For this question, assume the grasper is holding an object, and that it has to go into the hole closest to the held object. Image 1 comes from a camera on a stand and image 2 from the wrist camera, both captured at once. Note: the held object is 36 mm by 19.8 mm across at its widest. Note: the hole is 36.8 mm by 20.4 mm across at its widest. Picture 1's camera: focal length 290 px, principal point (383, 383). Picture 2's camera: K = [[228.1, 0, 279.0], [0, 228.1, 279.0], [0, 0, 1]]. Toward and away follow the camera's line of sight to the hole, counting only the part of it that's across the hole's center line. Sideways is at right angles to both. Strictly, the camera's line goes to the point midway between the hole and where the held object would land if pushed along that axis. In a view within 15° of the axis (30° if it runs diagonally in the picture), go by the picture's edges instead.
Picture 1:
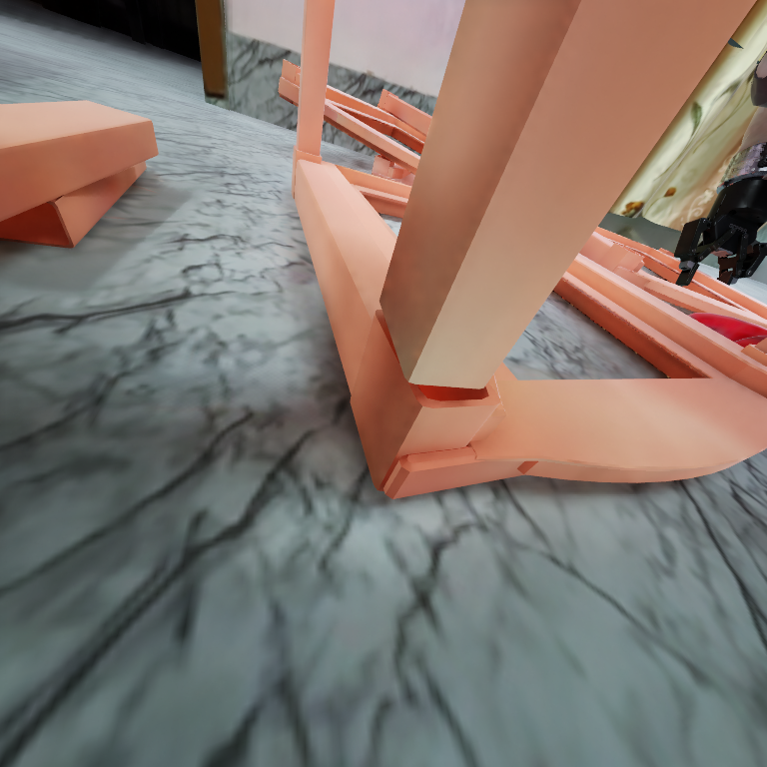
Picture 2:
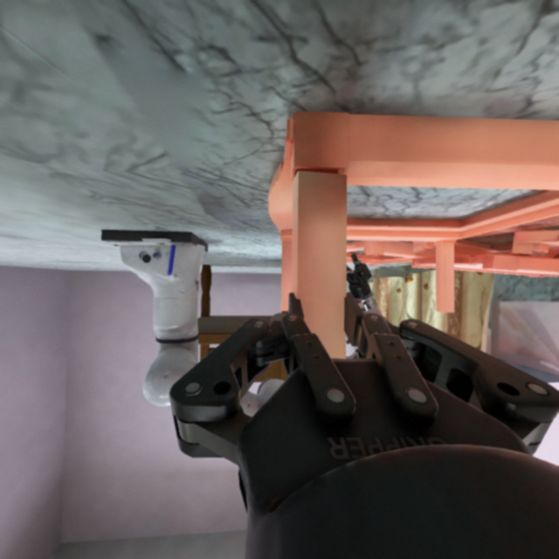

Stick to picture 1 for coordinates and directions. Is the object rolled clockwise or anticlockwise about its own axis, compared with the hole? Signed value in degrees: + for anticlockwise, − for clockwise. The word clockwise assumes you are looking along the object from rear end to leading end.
-7
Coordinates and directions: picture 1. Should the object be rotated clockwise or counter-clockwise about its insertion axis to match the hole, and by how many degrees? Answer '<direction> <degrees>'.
counter-clockwise 7
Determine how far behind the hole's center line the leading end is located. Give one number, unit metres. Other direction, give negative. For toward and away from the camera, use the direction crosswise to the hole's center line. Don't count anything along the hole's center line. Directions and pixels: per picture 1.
-0.0031
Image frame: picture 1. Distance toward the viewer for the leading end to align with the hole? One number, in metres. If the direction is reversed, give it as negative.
-0.0031
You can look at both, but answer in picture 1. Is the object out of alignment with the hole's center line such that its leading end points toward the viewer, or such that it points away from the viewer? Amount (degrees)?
0°
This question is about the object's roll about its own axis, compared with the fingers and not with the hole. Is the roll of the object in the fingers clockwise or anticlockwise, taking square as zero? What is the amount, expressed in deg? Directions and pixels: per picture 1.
Clockwise, 7°
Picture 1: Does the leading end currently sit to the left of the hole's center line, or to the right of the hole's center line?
Left
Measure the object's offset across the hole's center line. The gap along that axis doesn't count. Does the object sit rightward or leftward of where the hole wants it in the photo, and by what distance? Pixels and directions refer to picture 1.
Leftward, 3.1 mm
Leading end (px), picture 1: (425, 337)
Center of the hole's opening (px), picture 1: (431, 351)
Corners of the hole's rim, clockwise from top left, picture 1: (379, 312), (436, 317), (495, 399), (425, 402)
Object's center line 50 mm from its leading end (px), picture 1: (547, 63)
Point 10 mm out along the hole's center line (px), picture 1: (446, 321)
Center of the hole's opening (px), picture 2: (318, 175)
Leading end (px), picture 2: (318, 179)
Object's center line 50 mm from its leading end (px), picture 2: (318, 246)
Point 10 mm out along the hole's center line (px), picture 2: (318, 188)
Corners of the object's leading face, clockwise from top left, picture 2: (297, 170), (347, 174), (336, 186), (292, 183)
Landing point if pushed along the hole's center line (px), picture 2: (318, 172)
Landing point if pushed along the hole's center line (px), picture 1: (419, 352)
